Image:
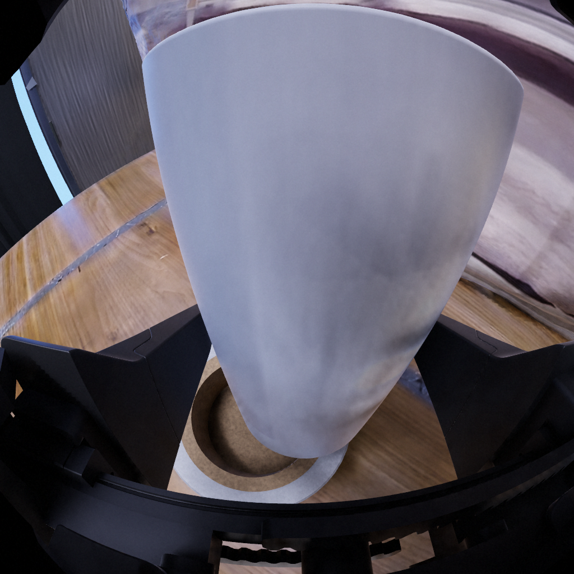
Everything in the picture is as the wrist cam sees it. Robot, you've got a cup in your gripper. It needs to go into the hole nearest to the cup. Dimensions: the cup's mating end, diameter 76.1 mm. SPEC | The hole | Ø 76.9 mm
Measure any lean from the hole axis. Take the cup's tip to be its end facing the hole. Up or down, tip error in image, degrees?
Down 16.3°
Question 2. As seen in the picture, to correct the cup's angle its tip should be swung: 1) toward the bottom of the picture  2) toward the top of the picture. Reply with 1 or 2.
2
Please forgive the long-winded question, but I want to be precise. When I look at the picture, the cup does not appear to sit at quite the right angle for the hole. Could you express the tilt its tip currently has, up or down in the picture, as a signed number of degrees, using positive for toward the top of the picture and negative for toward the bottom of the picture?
-16.3°
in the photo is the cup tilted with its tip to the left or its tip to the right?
left
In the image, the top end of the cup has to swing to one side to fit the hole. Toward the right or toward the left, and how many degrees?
Toward the left, 1.9°
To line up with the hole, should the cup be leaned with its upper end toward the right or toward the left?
Its upper end should be leaned toward the left.
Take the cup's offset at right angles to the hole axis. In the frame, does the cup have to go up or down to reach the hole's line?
It has to go down in the frame.
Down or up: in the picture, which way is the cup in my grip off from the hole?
up
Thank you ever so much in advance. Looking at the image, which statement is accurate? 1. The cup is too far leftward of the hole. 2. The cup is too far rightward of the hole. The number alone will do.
2
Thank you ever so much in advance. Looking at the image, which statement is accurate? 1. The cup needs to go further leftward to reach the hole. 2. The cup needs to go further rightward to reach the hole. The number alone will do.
1
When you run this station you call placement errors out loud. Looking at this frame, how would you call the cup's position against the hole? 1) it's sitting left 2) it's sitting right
2
